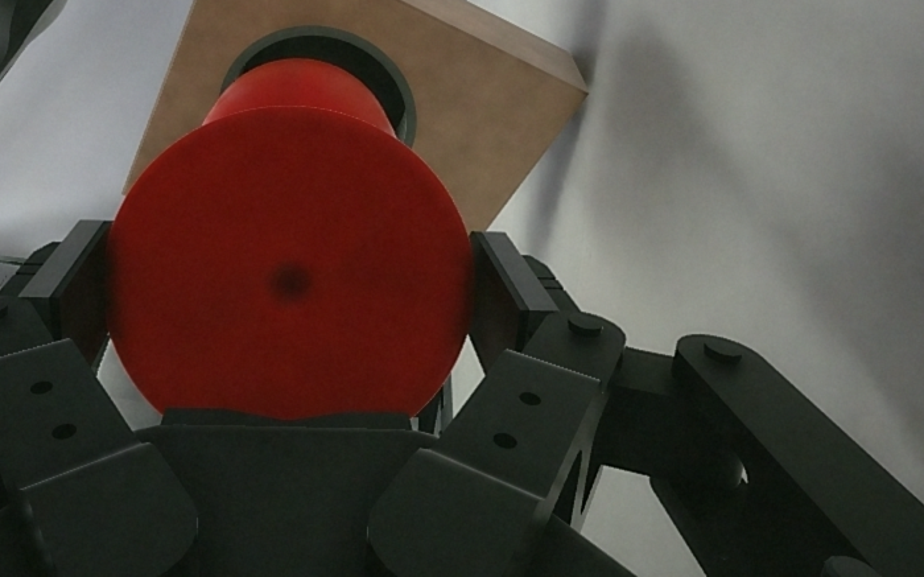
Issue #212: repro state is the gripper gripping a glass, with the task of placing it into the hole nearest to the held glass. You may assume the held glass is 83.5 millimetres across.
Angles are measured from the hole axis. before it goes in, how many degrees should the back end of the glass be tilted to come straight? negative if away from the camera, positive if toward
-22°

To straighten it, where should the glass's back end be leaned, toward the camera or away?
It should be leaned away from the camera.

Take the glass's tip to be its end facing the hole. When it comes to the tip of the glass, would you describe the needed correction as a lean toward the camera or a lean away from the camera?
Toward

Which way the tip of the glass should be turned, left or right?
It should be turned to the right.

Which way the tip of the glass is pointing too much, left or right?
It points too much to the left.

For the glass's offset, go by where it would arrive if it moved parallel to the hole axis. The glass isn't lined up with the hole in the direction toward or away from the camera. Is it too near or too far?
Too far

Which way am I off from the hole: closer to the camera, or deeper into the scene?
Deeper into the scene.

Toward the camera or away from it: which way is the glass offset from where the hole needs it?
Away

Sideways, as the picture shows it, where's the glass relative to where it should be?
Too far left
